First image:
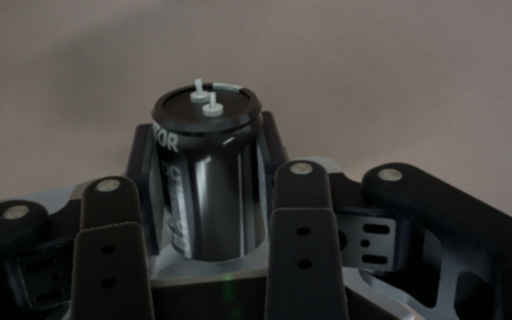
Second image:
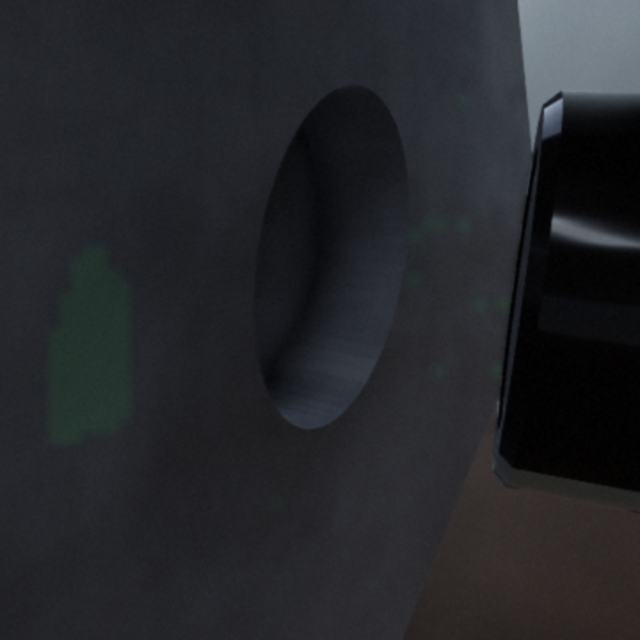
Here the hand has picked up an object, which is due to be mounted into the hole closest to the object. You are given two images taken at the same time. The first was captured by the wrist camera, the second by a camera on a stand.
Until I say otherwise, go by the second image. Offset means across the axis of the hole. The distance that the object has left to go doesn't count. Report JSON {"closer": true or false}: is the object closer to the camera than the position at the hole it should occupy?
{"closer": true}

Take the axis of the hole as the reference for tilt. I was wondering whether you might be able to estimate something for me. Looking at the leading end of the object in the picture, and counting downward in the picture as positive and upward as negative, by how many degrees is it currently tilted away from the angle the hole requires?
+2°

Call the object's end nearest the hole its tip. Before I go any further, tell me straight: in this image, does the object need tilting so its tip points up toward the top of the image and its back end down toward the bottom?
Yes

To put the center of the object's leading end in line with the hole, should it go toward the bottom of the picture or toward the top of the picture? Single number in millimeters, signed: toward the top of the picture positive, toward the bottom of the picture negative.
1

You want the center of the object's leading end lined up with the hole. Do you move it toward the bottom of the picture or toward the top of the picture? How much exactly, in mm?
1 mm up

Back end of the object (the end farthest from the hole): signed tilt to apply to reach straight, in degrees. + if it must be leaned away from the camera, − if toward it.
-15°

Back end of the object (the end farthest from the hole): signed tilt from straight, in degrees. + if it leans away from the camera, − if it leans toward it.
15°
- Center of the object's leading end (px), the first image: [218, 233]
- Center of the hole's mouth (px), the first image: [203, 269]
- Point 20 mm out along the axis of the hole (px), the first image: [215, 220]
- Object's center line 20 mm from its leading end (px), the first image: [213, 177]
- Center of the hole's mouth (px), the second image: [342, 261]
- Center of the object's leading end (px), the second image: [516, 290]
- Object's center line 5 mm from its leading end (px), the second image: [591, 298]
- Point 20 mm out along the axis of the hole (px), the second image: [593, 293]
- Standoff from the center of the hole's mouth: 15 mm
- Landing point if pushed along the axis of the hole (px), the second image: [333, 265]
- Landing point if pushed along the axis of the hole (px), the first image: [209, 269]

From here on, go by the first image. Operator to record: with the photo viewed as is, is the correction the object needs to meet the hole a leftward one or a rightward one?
Leftward

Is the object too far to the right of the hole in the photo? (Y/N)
Y

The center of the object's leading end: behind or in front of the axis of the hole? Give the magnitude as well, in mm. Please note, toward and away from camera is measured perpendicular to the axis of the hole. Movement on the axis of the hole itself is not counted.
0 mm

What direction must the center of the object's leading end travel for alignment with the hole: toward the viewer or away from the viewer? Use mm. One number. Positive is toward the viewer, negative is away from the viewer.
0
